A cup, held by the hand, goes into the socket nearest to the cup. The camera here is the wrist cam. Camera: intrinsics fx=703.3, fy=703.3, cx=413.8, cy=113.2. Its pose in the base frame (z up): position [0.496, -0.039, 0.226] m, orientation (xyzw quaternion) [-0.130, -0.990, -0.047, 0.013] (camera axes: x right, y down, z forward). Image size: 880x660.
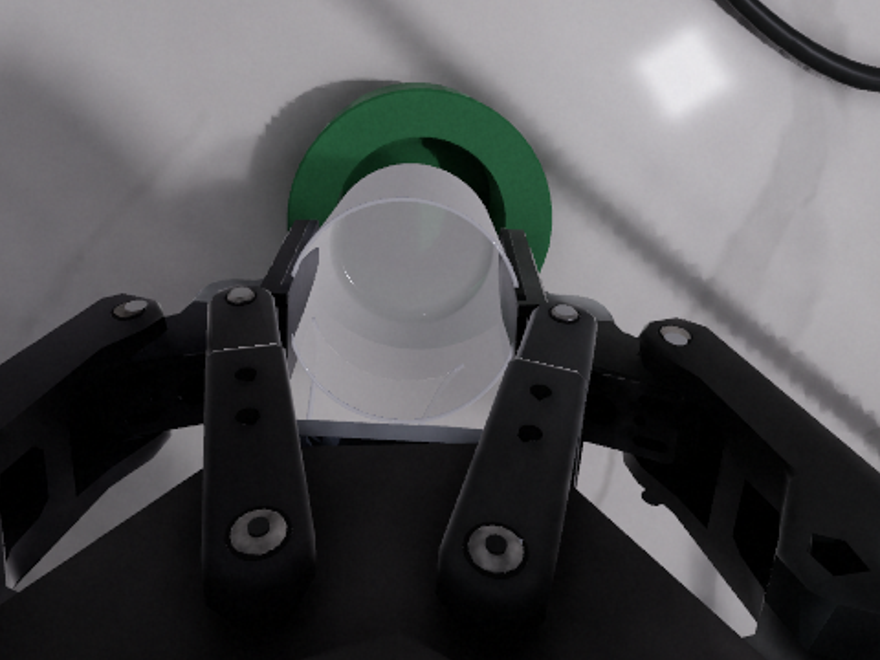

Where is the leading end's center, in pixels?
[411, 241]
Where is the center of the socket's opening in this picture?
[420, 221]
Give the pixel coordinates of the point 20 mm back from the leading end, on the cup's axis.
[408, 266]
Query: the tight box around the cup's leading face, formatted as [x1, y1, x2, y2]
[332, 163, 491, 317]
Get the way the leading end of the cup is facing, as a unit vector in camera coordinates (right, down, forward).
[0.03, -0.12, 0.99]
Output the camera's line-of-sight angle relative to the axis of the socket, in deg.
14
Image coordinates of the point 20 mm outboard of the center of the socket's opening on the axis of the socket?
[424, 241]
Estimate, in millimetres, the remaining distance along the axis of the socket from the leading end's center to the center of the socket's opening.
Hard to tell when looking along the axis: probably 0 to 21 mm. A look from the side would settle it.
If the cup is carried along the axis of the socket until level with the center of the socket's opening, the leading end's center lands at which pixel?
[411, 238]
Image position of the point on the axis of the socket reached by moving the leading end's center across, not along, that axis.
[421, 224]
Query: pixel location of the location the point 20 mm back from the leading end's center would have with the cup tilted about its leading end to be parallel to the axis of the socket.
[414, 264]
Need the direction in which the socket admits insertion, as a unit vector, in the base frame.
[0.00, 0.00, -1.00]
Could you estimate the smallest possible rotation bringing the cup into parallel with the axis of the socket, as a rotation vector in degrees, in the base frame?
[1, -4, 0]
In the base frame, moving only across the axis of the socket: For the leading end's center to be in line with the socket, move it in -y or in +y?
-y
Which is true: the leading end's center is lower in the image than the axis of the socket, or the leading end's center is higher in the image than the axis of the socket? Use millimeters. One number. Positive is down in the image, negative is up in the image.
4.7
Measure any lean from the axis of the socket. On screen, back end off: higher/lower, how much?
Lower, 2°
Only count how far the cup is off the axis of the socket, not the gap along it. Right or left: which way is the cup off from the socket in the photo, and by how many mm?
Left, 2.6 mm
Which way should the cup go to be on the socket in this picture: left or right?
right
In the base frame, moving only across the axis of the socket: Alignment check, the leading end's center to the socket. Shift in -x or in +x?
-x
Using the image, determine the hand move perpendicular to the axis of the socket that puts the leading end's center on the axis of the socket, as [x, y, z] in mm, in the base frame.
[-3.7, -3.9, 0.0]
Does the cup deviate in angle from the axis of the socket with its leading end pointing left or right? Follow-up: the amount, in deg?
4° right
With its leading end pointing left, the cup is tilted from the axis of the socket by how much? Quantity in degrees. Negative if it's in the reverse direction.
-4
